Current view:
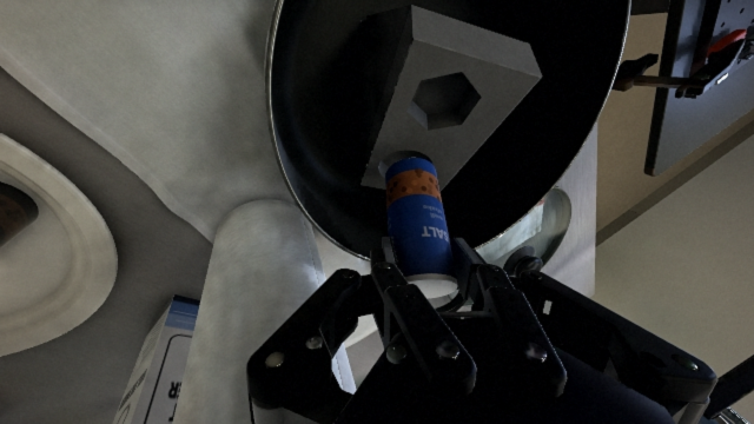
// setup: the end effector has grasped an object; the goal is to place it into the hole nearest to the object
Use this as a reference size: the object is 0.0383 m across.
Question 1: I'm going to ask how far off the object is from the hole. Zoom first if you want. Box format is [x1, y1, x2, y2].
[310, 70, 600, 360]
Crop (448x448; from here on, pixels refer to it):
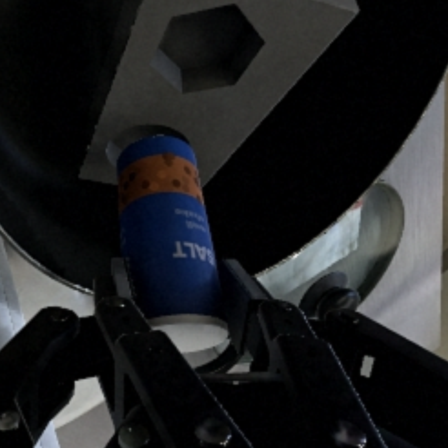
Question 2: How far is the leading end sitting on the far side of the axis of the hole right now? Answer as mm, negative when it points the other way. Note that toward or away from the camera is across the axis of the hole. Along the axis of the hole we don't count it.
-9.3
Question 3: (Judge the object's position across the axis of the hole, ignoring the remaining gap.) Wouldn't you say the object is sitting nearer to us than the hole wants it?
Yes
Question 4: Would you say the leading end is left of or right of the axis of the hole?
right
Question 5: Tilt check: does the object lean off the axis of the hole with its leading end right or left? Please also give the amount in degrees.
left, 4.2°
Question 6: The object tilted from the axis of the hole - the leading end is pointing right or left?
left
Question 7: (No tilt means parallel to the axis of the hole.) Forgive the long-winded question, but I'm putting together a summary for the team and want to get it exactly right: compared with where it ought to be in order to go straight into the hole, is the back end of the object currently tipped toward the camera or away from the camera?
Toward
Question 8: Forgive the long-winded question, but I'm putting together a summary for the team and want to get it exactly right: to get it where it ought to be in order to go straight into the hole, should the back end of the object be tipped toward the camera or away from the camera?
Away
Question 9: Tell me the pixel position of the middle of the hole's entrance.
[148, 152]
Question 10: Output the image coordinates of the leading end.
[155, 162]
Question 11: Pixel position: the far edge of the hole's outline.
[148, 176]
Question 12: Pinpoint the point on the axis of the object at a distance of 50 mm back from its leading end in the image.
[166, 249]
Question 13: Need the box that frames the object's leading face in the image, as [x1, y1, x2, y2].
[116, 134, 194, 186]
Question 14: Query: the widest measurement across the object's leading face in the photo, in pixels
78 px
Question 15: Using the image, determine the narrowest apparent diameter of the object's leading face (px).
51 px
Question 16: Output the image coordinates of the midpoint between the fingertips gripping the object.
[169, 278]
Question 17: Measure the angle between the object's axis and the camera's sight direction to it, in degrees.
49.0°
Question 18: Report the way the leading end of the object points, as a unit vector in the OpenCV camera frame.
[-0.02, -0.83, 0.55]
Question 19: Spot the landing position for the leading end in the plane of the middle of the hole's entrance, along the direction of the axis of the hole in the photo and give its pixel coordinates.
[154, 141]
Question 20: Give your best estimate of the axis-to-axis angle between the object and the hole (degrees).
6.5°
